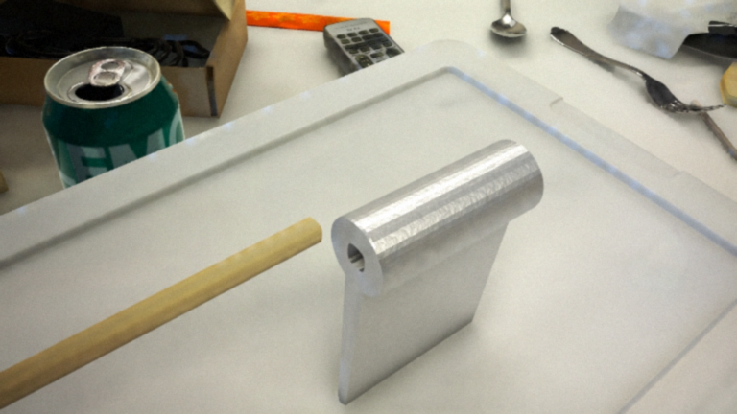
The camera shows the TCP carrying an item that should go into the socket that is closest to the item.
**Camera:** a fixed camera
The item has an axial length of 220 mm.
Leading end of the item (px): (315, 228)
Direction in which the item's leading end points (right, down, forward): [0.76, -0.40, 0.51]
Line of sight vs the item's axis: 64°
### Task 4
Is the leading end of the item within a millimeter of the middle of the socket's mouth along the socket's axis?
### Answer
No
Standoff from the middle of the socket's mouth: 6.1 mm
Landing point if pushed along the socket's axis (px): (339, 217)
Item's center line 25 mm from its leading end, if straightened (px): (208, 280)
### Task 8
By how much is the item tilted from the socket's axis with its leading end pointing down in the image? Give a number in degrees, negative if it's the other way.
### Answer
-1
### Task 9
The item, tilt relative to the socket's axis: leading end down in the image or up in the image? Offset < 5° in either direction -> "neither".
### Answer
neither
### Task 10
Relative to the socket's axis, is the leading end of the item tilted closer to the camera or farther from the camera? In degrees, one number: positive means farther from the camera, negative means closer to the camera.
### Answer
2
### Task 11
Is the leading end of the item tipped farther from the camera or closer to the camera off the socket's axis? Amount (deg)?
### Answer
2° farther
